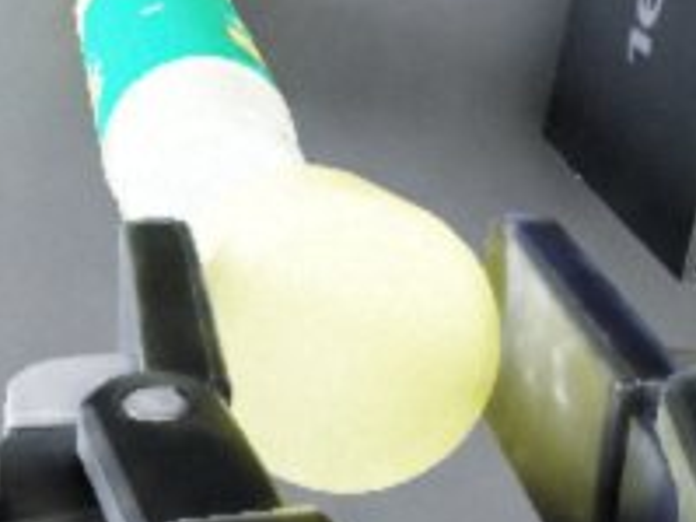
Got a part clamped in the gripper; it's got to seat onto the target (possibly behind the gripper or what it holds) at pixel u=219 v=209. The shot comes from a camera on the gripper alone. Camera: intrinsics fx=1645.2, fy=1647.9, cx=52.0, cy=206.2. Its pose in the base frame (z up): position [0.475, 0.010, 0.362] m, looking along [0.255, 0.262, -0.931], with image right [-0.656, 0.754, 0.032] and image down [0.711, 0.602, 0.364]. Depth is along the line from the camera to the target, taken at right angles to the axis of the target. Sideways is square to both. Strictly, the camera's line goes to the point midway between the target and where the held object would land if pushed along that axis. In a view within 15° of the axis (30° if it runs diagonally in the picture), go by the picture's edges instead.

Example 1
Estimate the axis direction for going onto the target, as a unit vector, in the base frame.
[0.00, 0.00, -1.00]
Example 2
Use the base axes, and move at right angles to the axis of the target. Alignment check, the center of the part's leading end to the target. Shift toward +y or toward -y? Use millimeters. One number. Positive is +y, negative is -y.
-0.5
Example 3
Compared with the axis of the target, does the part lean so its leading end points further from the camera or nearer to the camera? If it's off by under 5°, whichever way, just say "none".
Further
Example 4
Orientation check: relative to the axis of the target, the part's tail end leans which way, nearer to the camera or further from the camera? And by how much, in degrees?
Nearer, 14°
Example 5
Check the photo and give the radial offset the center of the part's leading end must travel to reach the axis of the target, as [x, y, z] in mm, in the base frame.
[6.2, -0.5, 0.0]
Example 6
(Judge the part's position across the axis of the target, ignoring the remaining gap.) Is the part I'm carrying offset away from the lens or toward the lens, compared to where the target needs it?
It's offset toward the lens.
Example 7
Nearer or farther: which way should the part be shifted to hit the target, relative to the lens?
Farther
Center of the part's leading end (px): [302, 297]
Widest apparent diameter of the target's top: 180 px
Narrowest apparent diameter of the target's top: 164 px
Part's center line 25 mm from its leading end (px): [344, 339]
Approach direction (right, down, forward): [-0.03, -0.36, 0.93]
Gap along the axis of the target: 39.1 mm
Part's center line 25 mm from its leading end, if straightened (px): [344, 399]
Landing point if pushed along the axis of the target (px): [253, 180]
